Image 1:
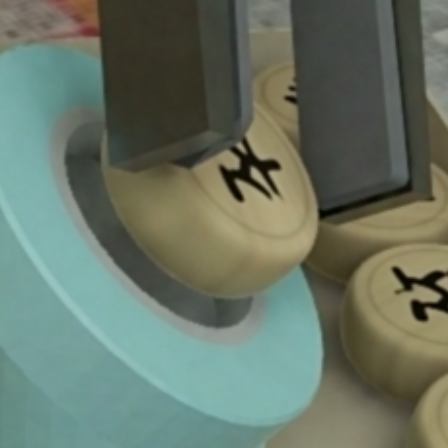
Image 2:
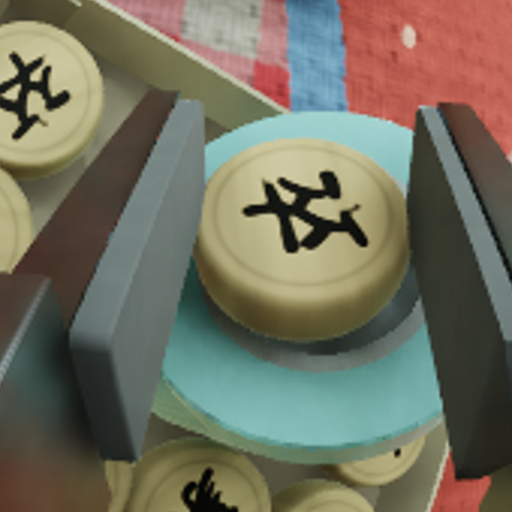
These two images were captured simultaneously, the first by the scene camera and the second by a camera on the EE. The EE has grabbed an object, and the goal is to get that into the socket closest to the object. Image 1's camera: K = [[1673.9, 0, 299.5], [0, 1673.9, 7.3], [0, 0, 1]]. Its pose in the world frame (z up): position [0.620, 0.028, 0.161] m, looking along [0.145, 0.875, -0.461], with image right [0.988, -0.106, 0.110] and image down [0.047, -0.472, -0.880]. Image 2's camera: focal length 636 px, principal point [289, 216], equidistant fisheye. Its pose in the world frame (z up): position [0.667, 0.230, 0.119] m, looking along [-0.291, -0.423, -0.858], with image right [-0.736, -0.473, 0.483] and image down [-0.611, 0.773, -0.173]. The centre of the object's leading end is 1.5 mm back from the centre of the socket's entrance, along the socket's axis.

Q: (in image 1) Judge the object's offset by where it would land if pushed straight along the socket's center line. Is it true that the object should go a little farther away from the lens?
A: No
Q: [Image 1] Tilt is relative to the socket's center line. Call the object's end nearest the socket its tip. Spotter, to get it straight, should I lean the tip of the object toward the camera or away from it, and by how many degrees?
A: Toward the camera, 7°
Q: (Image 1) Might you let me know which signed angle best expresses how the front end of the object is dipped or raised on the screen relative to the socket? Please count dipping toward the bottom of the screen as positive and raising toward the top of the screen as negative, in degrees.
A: -2°
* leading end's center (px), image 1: [180, 207]
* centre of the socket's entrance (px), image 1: [161, 221]
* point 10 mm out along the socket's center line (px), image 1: [218, 171]
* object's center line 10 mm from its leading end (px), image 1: [235, 162]
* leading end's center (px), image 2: [300, 259]
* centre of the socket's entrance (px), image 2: [320, 253]
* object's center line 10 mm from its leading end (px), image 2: [303, 213]
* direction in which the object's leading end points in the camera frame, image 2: [-0.02, 0.63, 0.78]
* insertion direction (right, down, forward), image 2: [0.05, 0.55, 0.83]
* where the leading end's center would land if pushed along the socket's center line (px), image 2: [300, 264]
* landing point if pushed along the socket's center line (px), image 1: [171, 215]
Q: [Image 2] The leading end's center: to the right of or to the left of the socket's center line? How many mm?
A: left, 3 mm
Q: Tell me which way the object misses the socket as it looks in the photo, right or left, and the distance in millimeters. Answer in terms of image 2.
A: Left, 3 millimeters
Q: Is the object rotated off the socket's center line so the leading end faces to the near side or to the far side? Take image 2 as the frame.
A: near side
